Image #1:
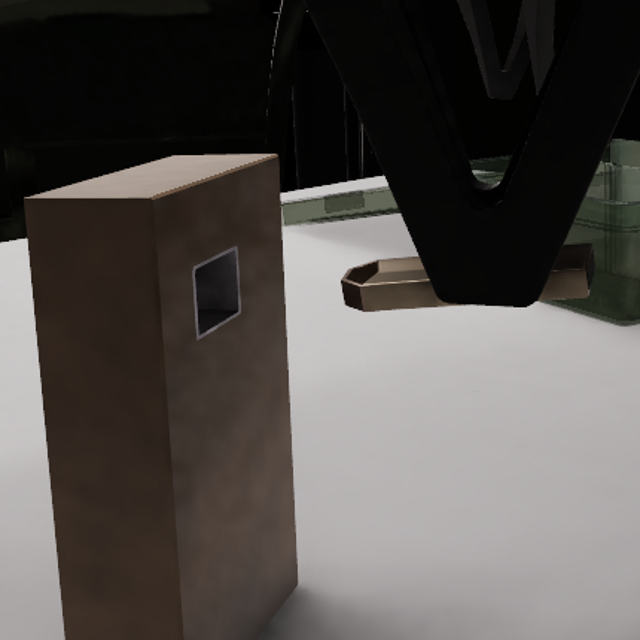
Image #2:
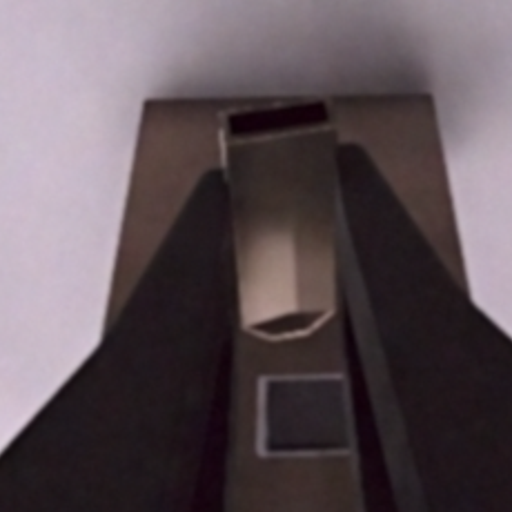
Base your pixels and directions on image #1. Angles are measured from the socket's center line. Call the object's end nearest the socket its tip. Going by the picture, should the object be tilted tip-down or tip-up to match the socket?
tip-up

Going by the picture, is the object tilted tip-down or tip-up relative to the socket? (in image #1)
tip-down

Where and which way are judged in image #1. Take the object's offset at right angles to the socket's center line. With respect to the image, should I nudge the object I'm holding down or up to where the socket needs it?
down

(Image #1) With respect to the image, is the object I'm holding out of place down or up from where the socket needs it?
up

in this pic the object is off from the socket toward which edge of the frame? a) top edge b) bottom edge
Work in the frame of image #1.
a

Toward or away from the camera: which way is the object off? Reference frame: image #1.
Away from the camera

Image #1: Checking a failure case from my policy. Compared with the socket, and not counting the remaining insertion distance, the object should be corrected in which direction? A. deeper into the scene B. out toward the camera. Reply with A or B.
B

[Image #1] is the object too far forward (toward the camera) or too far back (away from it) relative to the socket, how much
too far back, 5 mm
